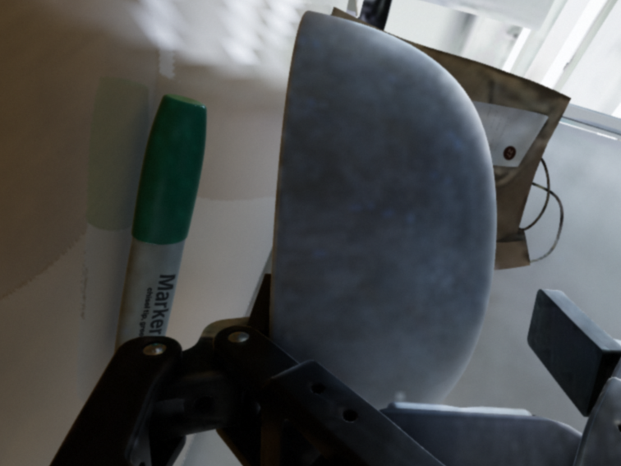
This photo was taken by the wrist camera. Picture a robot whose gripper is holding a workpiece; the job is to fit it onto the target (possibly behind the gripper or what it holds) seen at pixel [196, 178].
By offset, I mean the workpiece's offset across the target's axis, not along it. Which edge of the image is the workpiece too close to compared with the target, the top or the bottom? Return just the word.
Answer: bottom
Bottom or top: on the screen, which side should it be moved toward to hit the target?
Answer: top
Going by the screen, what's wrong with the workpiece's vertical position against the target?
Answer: It's low
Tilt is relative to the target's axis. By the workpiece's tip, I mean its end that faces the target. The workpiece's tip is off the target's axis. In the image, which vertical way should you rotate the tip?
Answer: Up
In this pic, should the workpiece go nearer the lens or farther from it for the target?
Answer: Nearer
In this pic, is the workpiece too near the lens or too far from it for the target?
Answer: Too far
